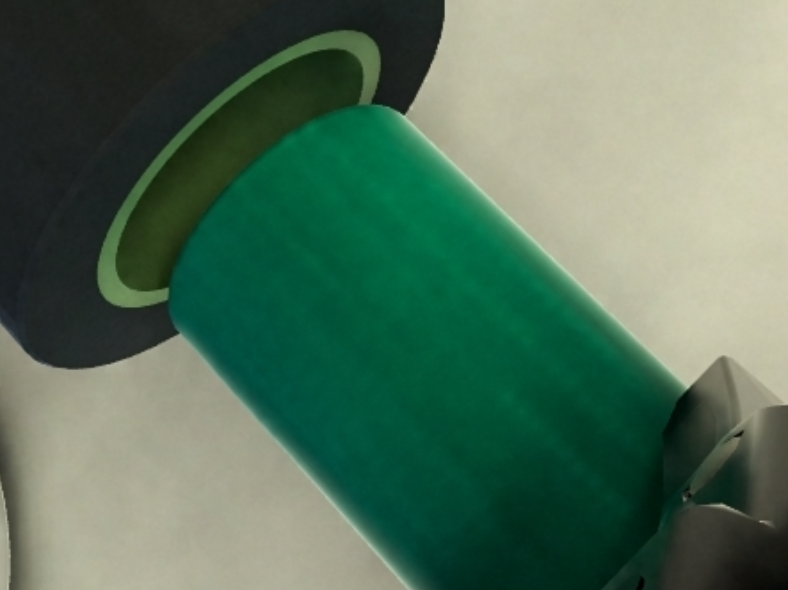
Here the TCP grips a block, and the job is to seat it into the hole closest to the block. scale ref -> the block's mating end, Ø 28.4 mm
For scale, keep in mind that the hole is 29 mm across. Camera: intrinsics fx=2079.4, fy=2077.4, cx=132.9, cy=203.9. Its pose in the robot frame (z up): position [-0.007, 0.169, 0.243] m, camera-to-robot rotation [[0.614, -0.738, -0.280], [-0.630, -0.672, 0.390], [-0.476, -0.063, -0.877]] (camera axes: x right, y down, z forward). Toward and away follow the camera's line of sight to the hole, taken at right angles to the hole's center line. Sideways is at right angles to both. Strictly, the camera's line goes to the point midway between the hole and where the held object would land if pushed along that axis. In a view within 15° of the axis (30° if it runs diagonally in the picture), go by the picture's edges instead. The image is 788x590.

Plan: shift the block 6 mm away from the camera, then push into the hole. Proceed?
No. That move goes the wrong way. Tilt the block's back end 6° away from the camera, pivoting on its leading end. Move the block 6 mm towards the camera. Then push it straight in.
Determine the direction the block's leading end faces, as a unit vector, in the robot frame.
[-0.02, 0.99, -0.11]
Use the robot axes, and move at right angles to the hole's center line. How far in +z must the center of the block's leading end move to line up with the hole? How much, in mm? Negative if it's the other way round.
6
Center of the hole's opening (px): (242, 173)
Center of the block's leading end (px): (287, 220)
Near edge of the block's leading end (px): (236, 168)
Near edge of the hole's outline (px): (197, 127)
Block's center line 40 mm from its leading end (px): (591, 537)
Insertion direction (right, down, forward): [-0.63, -0.67, 0.39]
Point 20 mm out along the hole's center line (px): (393, 328)
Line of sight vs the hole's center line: 69°
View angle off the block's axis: 64°
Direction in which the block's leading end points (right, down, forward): [-0.59, -0.65, 0.49]
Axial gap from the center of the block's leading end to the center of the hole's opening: 4 mm
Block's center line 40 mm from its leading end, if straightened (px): (601, 542)
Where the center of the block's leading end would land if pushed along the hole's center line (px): (258, 191)
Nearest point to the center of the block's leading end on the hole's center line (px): (271, 203)
